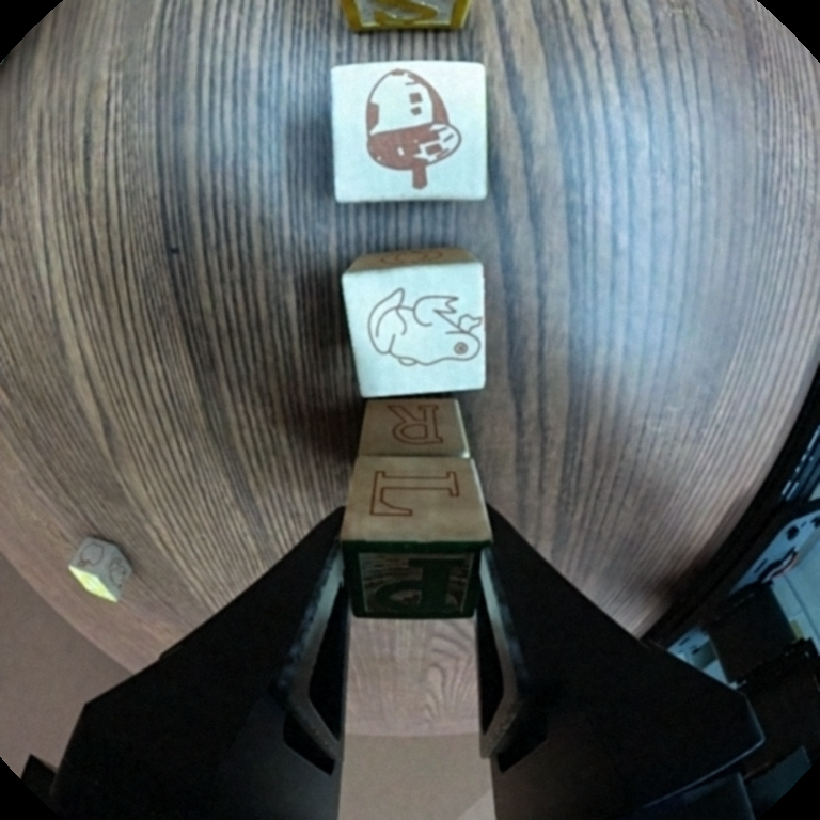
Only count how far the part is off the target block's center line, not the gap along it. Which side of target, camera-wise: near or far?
Near.

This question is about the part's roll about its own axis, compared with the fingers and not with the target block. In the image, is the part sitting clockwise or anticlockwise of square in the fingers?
clockwise

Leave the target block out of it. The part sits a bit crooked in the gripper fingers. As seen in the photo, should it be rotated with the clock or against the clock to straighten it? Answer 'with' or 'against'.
against

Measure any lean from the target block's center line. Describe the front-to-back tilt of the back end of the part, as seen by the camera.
Leaning toward the camera

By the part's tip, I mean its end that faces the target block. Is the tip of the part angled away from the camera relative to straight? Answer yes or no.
yes
